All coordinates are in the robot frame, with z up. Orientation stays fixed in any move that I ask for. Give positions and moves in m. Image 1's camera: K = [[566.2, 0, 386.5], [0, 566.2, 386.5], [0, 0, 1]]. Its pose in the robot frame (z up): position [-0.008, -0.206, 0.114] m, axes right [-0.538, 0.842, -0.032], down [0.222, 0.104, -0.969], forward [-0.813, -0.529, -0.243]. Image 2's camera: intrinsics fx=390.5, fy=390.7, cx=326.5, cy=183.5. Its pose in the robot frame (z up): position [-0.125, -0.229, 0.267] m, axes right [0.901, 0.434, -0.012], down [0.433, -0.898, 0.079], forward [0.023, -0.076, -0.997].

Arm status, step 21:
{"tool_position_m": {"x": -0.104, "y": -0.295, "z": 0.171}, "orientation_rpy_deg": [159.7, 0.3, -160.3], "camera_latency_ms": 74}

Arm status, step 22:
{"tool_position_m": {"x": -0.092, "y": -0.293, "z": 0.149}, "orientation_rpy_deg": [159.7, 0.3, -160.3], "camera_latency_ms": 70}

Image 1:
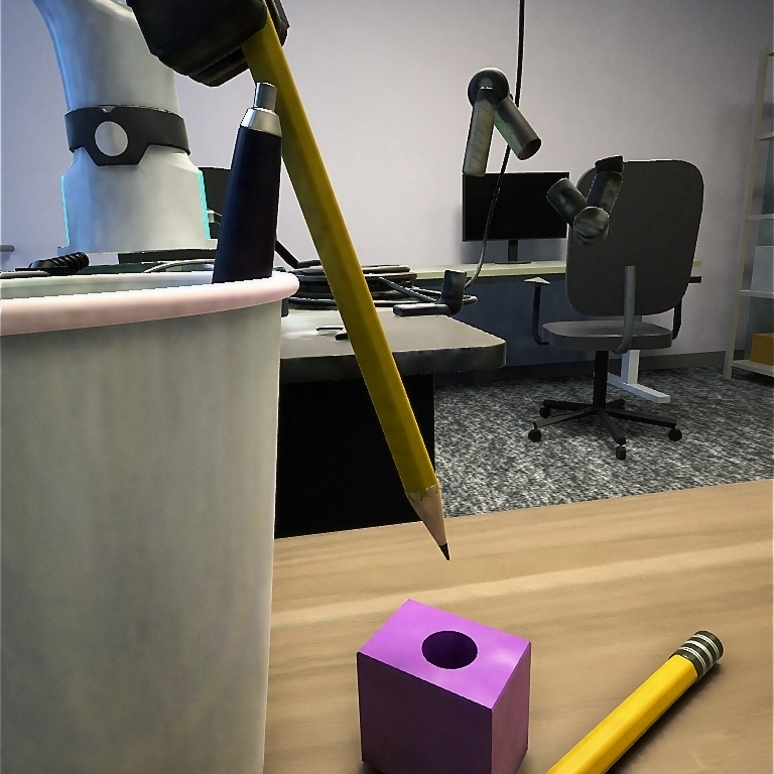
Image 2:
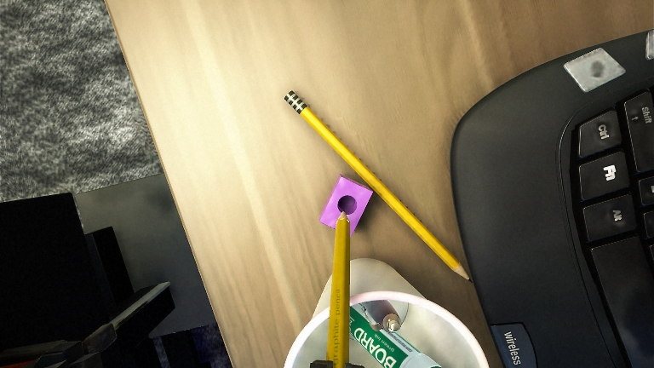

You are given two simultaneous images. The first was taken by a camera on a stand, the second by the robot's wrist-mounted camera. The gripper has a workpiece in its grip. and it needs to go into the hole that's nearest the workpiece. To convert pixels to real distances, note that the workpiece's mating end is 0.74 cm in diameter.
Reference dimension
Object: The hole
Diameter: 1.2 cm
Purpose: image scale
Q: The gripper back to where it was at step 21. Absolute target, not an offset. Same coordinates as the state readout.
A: {"x": -0.104, "y": -0.295, "z": 0.171}
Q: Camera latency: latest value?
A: 70 ms
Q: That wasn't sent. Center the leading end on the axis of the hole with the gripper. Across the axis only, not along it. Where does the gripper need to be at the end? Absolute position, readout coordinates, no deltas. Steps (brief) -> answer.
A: Now at {"x": -0.092, "y": -0.293, "z": 0.149}
Move by {"x": 0.002, "y": 0.001, "z": 0.000}
x: -0.092 + 0.002 = -0.090
y: -0.293 + 0.001 = -0.292
z: 0.149 + 0.000 = 0.149
Answer: {"x": -0.090, "y": -0.292, "z": 0.149}
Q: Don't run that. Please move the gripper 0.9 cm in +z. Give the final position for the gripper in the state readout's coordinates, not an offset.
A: {"x": -0.092, "y": -0.293, "z": 0.158}
